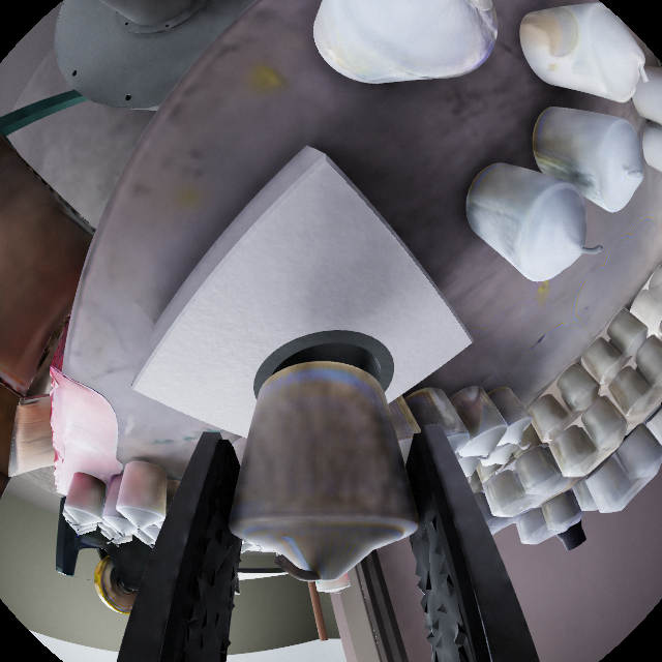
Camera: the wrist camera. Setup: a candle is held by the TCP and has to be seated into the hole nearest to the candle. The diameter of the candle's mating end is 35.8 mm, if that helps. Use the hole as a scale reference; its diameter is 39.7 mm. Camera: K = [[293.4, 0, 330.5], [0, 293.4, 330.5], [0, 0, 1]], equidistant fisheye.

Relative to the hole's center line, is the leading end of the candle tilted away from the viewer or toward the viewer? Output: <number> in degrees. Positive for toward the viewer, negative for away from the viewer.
-3
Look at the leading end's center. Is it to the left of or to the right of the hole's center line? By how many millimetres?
Left, 2.3 mm
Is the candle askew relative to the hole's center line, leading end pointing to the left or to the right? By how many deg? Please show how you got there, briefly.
Leading end at (321, 400)
30 mm back along its center line: (323, 507)
If it were straight, that would be at (346, 506)
The difference has a component of 22.7 px to the left
At about 4.65 px/mm, that's 22.7 / 4.65 = 4.9 mm
Its back end leans asin(4.9 / 30) = 9° that way, so its leading end points to the right
Answer: Right, 9 degrees
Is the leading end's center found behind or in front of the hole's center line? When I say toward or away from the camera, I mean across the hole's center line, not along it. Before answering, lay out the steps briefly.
Leading end at (321, 400), hole at (326, 386)
Gap along the axis ≈ 16.5 mm
Pushed straight in, it lands at (312, 358)
Its miss has a component of 29.6 px toward the viewer
Scale that way ≈ 2.01 px/mm
Offset = 29.6 / 2.01 = 14.7 mm
Answer: In front
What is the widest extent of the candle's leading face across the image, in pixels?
121 px
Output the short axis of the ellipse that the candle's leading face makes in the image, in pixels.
76 px
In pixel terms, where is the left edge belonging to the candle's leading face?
(263, 405)
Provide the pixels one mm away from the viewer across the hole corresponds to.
1.8
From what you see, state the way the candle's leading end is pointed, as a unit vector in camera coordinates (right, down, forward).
[-0.03, -0.62, 0.78]
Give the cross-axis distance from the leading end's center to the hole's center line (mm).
14.9 mm
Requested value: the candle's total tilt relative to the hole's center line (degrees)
10 degrees
